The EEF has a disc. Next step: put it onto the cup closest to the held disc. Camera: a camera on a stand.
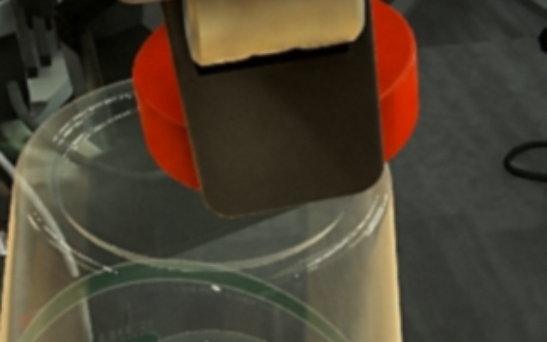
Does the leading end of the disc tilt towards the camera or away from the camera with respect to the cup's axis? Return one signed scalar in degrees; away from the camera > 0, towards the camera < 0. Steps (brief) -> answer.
Leading end at (280, 114)
10 mm back along its center line: (272, 52)
If it were straight, that would be at (284, 50)
The difference has a component of 1.9 px towards the camera
At about 3.77 px/mm, that's 1.9 / 3.77 = 0.5 mm
Its top leans asin(0.5 / 10) = 3° that way, so its leading end points away from the camera
=> +3

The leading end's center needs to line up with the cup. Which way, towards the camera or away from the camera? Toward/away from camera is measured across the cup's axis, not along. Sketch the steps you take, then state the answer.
Leading end at (280, 114), cup at (204, 176)
Gap along the axis ≈ 9.7 mm
Pushed straight on, it lands at (277, 173)
Its miss has a component of 6.4 px away from the camera
Scale that way ≈ 4.19 px/mm
Offset = 6.4 / 4.19 = 1.5 mm
=> Towards

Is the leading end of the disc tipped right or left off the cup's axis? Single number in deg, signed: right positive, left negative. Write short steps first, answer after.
Leading end at (280, 114)
10 mm back along its center line: (272, 52)
If it were straight, that would be at (284, 50)
The difference has a component of 12.0 px left
At about 7.68 px/mm, that's 12.0 / 7.68 = 1.6 mm
Its top leans asin(1.6 / 10) = 9° that way, so its leading end points right
=> +9
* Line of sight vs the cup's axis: 54 degrees
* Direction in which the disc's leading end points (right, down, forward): [0.12, 0.81, 0.57]
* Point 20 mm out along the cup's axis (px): (206, 50)
